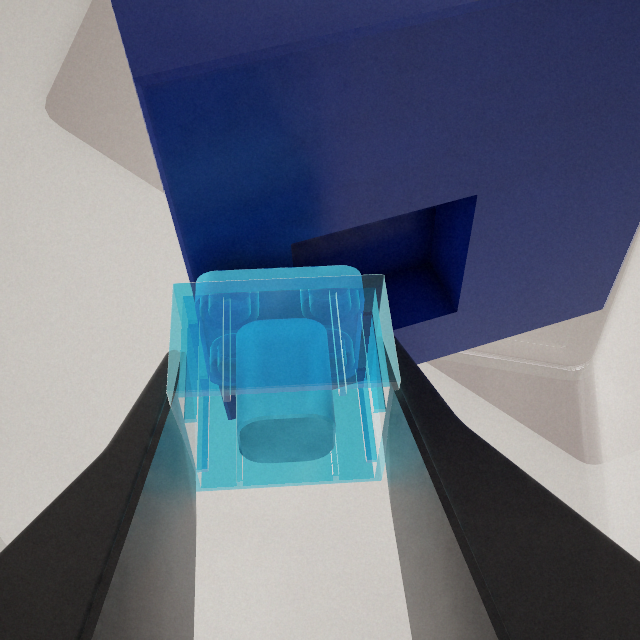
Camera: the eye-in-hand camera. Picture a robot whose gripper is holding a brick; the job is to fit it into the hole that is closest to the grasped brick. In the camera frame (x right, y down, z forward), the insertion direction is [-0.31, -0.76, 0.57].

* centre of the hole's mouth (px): x=383, y=281
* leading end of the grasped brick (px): x=280, y=316
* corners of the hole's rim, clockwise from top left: x=290, y=243, x=477, y=194, x=457, y=311, x=302, y=356
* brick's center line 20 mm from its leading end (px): x=285, y=419
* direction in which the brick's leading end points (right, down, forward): [-0.07, -0.80, 0.60]
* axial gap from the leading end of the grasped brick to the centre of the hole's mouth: 5.8 mm
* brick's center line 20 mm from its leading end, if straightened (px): x=316, y=413
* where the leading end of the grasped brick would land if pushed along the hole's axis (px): x=271, y=291

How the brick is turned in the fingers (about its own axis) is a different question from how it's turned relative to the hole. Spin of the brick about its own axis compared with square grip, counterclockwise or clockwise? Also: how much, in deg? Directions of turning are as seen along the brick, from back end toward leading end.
clockwise, 2.3 degrees

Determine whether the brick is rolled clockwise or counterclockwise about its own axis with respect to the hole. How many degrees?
clockwise, 3.3 degrees

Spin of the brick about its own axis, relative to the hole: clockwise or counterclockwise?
clockwise

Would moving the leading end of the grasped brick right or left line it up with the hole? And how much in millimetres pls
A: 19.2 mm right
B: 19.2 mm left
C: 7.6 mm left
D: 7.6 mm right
A

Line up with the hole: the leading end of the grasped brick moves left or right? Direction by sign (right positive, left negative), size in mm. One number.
19.2

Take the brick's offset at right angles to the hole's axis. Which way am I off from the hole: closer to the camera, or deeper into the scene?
Closer to the camera.

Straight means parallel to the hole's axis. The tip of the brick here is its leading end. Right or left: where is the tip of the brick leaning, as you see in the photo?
right

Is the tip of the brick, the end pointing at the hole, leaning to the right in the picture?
Yes
